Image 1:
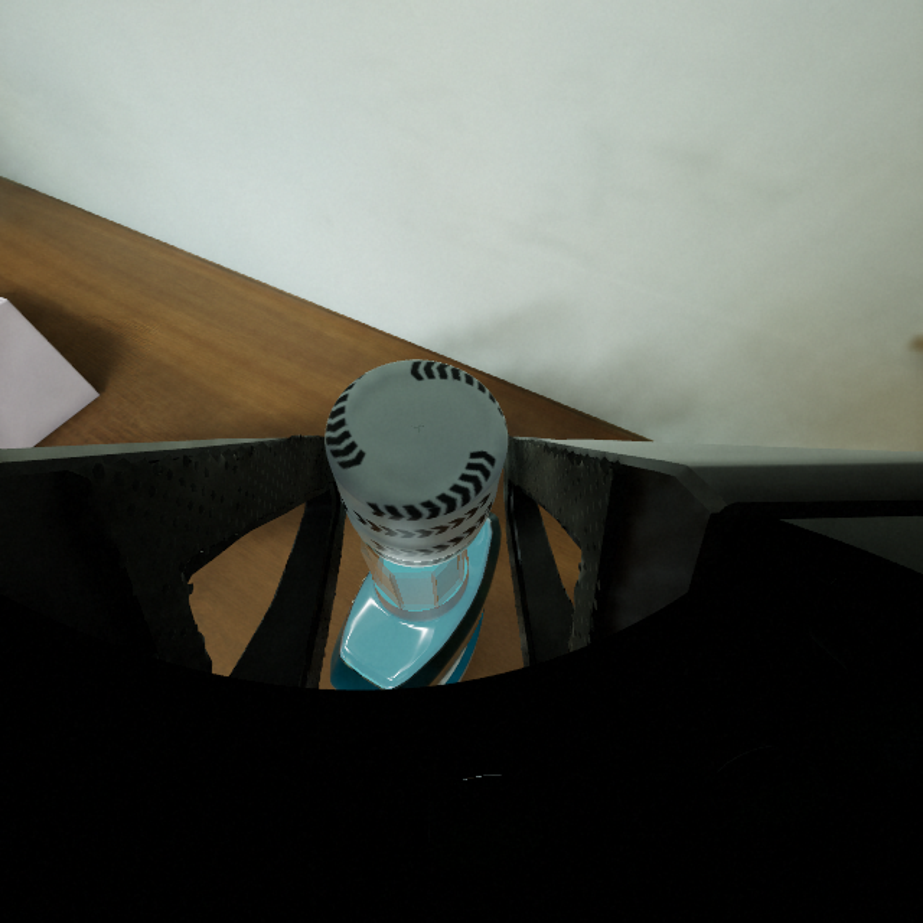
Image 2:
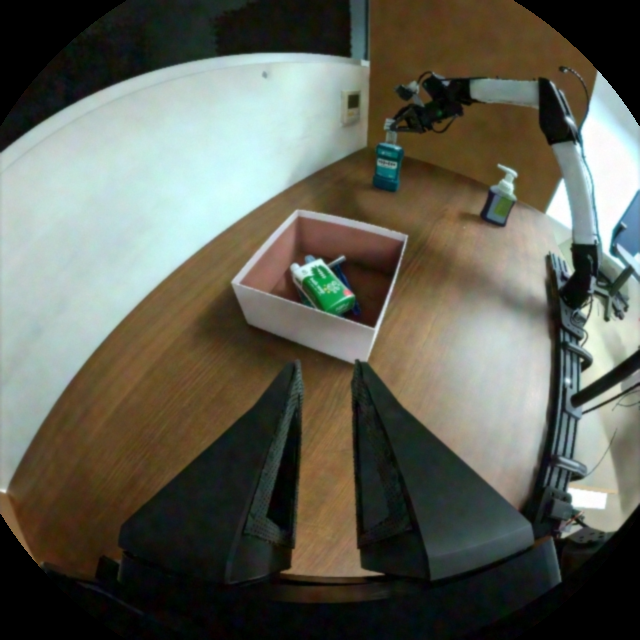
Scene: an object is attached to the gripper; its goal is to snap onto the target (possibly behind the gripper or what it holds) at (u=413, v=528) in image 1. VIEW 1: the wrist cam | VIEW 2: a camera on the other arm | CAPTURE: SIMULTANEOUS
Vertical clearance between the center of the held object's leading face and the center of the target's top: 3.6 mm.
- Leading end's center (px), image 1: (419, 500)
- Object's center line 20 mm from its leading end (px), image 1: (419, 463)
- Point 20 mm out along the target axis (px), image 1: (406, 483)
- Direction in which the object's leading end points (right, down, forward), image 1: [-0.08, 0.45, 0.89]
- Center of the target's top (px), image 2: (391, 132)
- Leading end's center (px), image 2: (389, 131)
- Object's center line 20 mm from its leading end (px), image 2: (391, 124)
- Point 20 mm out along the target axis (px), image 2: (392, 125)
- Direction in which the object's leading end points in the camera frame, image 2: [-0.13, 0.62, 0.77]
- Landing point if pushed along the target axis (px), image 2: (389, 132)
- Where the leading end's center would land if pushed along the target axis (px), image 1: (420, 507)

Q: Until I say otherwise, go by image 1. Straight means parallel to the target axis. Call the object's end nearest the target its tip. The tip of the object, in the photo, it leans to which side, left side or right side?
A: left

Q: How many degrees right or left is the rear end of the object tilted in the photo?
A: 2° right.

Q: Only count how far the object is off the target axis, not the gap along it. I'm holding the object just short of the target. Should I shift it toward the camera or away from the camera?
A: I should shift it toward the camera.

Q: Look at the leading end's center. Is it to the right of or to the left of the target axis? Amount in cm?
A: Right, 0.25 cm

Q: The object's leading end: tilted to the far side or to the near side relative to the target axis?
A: Far side

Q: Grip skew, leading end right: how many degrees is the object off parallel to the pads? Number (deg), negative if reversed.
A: -1
